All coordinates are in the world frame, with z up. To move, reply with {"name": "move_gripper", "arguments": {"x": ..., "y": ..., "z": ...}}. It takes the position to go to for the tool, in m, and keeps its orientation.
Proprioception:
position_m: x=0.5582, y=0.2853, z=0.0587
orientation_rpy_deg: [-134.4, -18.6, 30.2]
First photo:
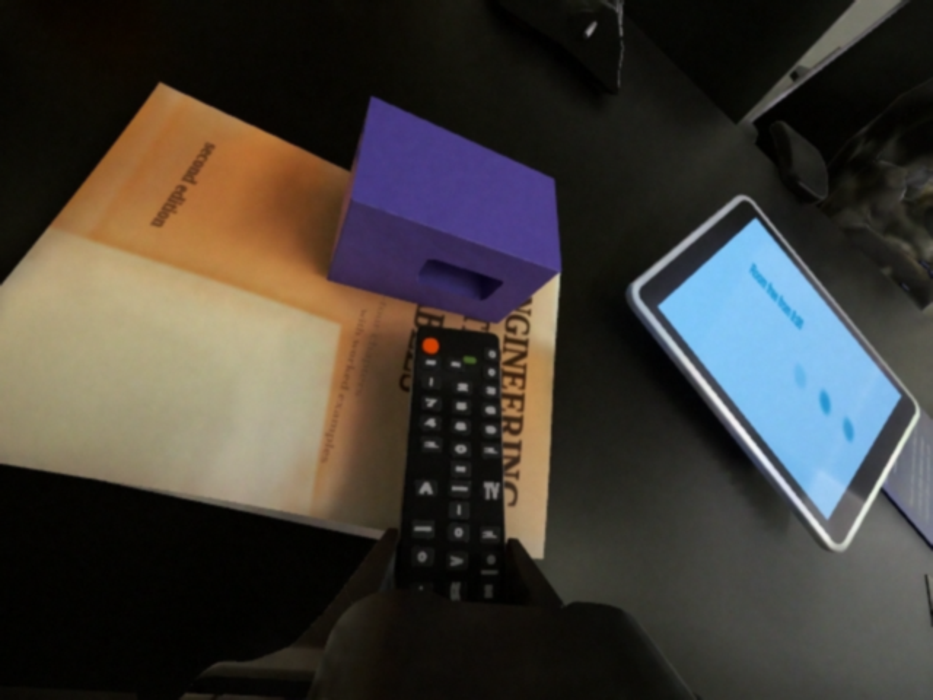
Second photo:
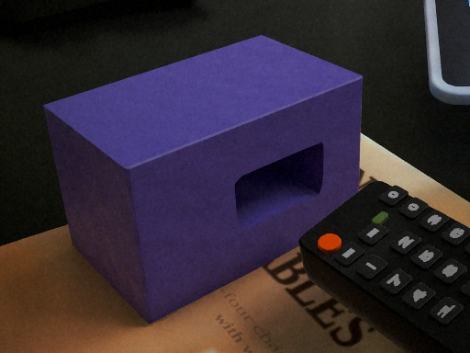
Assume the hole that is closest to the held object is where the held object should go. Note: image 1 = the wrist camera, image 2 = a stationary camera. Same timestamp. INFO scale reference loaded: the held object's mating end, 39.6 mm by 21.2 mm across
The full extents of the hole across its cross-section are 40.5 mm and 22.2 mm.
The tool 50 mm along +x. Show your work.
Now at x=0.5582, y=0.2853, z=0.0587
Move by x=0.0500, y=0.0000, z=0.0000
x: 0.5582 + 0.0500 = 0.6082
y: 0.2853 + 0.0000 = 0.2853
z: 0.0587 + 0.0000 = 0.0587
Answer: {"name": "move_gripper", "arguments": {"x": 0.6082, "y": 0.2853, "z": 0.0587}}
